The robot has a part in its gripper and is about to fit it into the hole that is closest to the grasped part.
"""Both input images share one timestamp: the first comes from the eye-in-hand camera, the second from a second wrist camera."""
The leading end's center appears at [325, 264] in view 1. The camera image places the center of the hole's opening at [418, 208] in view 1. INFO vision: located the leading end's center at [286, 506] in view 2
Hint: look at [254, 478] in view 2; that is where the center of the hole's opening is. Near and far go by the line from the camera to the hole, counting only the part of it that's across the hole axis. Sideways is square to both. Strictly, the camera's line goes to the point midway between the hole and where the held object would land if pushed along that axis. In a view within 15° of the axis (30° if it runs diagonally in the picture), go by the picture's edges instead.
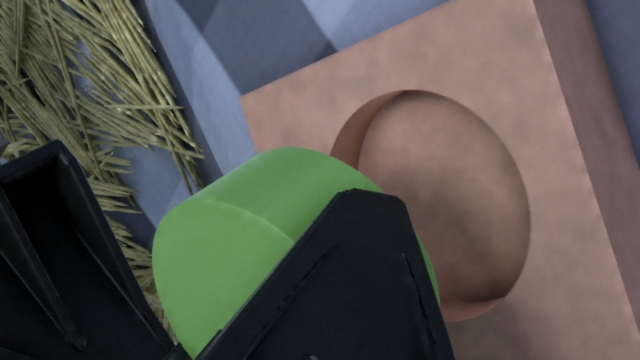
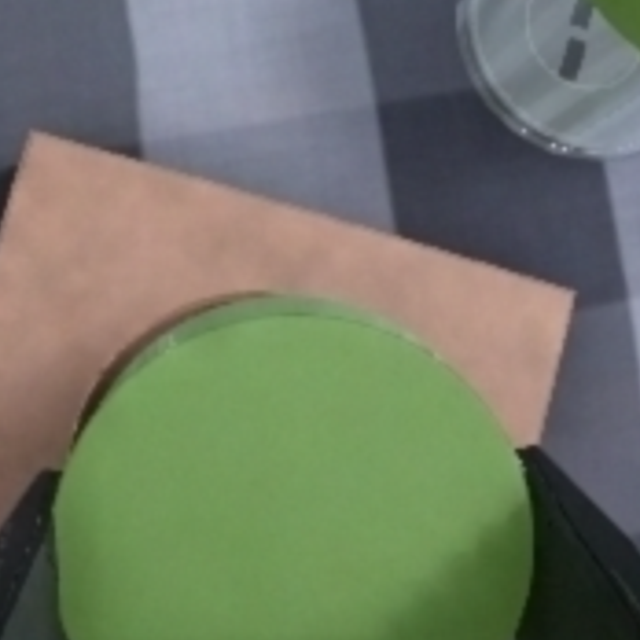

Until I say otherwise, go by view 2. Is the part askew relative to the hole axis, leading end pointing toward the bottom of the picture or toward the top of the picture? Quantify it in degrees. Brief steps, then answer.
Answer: Leading end at [286, 506]
20 mm back along its center line: [292, 555]
If it were straight, that would be at [313, 517]
The difference has a component of 37.9 px toward the bottom of the picture
At about 9.76 px/mm, that's 37.9 / 9.76 = 3.9 mm
Its back end leans asin(3.9 / 20) = 11° that way, so its leading end points toward the top of the picture
Final answer: 11° up
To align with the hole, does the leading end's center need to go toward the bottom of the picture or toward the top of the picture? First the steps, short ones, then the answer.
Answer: Leading end at [286, 506], hole at [254, 478]
Gap along the axis ≈ 34.2 mm
Pushed straight in, it lands at [253, 494]
Its miss has a component of 15.4 px toward the bottom of the picture
Scale that way ≈ 6.98 px/mm
Offset = 15.4 / 6.98 = 2.2 mm
Final answer: up
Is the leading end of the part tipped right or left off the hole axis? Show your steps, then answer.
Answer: Leading end at [286, 506]
20 mm back along its center line: [292, 555]
If it were straight, that would be at [313, 517]
The difference has a component of 20.3 px left
At about 9.71 px/mm, that's 20.3 / 9.71 = 2.1 mm
Its back end leans asin(2.1 / 20) = 6° that way, so its leading end points right
Final answer: right
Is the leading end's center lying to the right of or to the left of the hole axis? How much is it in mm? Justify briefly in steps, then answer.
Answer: Leading end at [286, 506], hole at [254, 478]
Gap along the axis ≈ 34.2 mm
Pushed straight in, it lands at [253, 494]
Its miss has a component of 1.4 px left
Scale that way ≈ 6.95 px/mm
Offset = 1.4 / 6.95 = 0.2 mm
Final answer: 0.2 mm left
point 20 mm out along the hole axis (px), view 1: [365, 233]
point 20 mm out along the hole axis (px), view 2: [272, 483]
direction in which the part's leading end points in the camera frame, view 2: [0.06, -0.10, 0.99]
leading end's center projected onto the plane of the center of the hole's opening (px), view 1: [422, 217]
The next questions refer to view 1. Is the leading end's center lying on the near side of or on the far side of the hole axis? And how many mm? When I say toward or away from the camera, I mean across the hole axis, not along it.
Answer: 0.0 mm
